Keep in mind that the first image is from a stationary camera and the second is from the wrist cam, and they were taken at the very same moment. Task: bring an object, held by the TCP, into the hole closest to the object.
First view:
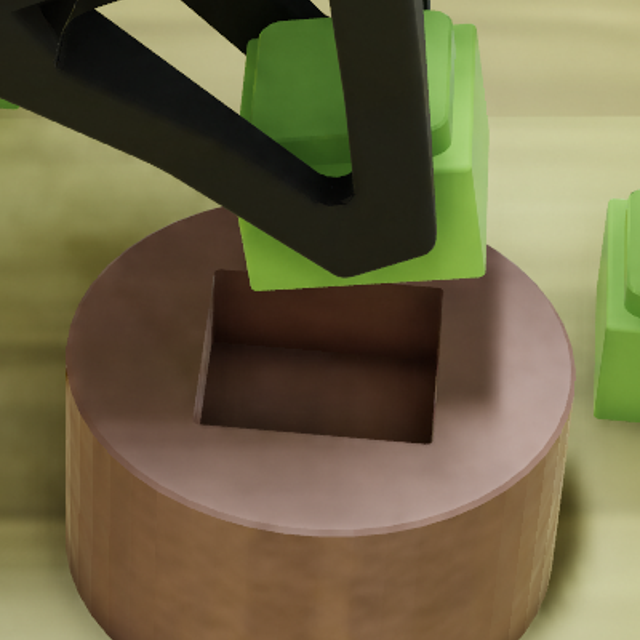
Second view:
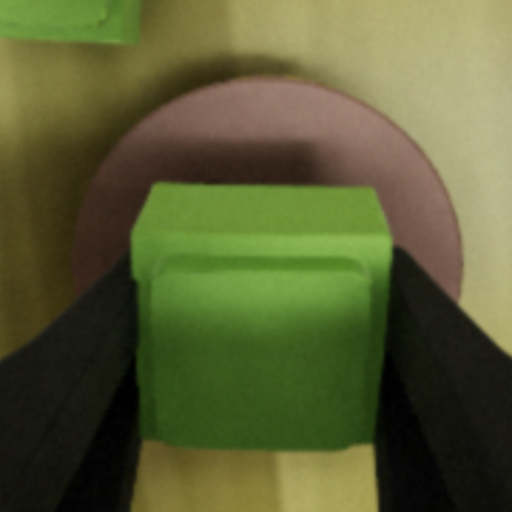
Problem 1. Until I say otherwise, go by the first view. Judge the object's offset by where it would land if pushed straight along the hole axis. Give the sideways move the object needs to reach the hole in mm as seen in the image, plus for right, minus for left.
-6 mm

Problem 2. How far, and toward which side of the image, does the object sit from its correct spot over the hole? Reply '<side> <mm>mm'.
right 6mm

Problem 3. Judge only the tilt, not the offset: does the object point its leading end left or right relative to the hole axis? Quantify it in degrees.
right, 10°

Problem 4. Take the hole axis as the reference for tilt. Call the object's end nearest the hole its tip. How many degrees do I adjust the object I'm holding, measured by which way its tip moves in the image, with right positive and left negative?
-10°

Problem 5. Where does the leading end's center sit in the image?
(372, 209)

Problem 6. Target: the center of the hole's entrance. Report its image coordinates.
(320, 354)

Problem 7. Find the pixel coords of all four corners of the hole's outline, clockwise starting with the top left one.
(214, 268), (444, 288), (432, 444), (191, 423)

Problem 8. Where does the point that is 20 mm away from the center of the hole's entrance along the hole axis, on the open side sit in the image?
(328, 247)

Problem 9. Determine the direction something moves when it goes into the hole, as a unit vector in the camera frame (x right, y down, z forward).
[-0.02, 0.75, 0.66]

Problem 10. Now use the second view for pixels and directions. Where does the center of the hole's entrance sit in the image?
(266, 275)

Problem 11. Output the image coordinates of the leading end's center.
(262, 285)

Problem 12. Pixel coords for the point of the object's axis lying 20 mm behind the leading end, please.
(259, 352)

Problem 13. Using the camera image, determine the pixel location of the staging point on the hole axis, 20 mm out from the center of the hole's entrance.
(263, 307)

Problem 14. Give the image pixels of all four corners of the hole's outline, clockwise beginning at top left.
(176, 181), (363, 188), (353, 362), (172, 355)

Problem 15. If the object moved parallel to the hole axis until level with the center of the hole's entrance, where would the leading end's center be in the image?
(266, 245)

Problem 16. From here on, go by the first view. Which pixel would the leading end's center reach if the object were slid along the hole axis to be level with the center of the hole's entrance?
(361, 357)
